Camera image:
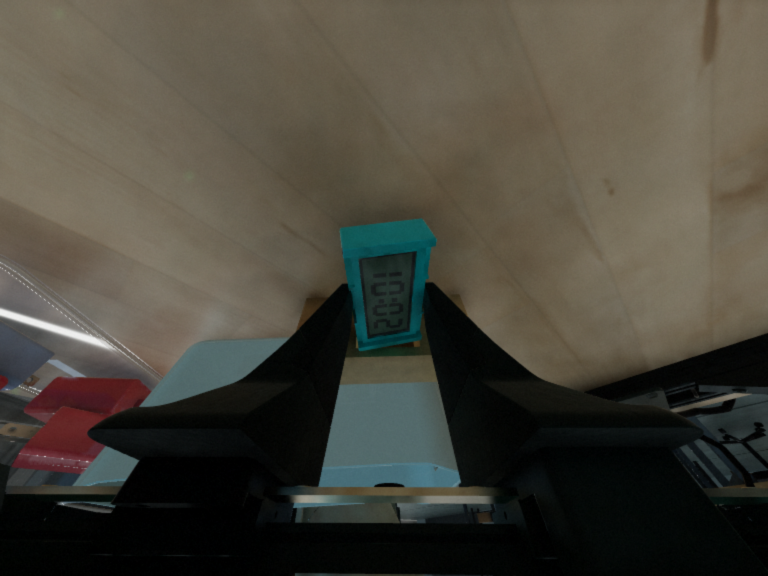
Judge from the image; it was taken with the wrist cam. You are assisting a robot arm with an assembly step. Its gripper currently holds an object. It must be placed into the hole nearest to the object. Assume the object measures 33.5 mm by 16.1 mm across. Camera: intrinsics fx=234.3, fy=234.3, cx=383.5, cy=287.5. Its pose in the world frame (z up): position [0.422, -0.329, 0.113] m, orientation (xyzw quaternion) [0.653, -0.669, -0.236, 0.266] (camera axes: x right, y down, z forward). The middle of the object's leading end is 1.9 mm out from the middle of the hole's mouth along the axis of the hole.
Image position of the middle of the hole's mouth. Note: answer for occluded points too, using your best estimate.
[387, 334]
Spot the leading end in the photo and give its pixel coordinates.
[387, 333]
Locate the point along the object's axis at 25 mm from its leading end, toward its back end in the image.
[387, 302]
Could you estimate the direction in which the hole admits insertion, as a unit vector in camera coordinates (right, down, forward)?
[0.01, 0.75, 0.66]
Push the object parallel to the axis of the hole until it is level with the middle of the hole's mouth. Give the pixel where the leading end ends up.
[387, 335]
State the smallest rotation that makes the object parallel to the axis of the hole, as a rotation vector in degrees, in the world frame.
[0, 2, -1]
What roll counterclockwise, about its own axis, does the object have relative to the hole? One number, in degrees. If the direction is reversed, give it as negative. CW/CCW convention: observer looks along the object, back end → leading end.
+10
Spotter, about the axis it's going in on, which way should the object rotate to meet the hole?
Clockwise
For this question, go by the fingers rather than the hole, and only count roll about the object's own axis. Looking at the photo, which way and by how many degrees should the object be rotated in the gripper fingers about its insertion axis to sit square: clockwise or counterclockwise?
clockwise, 12°
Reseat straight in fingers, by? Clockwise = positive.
+12°
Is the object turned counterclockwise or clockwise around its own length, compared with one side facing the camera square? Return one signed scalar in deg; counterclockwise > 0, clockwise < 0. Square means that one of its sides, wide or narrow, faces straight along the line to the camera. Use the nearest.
+11
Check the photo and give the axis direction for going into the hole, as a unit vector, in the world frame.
[-1.00, 0.00, 0.00]
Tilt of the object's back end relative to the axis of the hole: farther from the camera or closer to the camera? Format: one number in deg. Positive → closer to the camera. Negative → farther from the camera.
+2
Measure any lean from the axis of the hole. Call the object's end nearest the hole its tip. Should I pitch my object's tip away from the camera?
No.
